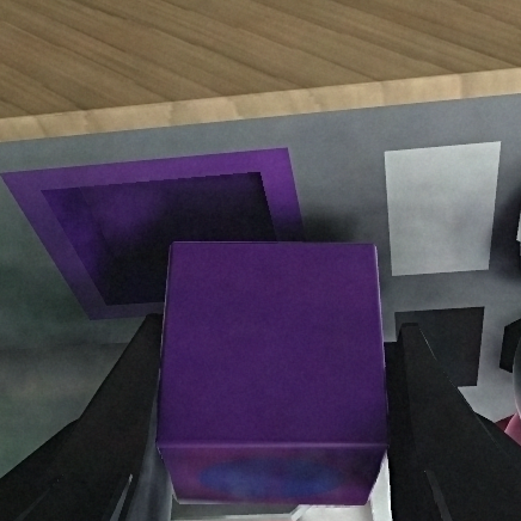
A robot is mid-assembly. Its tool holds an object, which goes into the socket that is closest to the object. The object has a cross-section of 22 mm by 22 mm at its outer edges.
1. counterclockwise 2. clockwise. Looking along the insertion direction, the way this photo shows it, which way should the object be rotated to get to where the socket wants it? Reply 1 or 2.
1
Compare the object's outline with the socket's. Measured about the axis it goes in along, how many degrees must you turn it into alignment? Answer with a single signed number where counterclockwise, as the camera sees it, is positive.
+7 degrees
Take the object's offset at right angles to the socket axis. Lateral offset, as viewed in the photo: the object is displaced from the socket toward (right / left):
Right
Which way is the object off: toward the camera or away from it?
Toward the camera, 1 mm.
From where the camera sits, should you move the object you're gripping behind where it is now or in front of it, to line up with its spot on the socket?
Behind
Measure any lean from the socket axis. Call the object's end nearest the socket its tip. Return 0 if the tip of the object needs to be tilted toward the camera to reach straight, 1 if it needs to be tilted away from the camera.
1
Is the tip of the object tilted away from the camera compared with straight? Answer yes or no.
no
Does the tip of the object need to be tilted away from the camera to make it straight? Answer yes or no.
yes
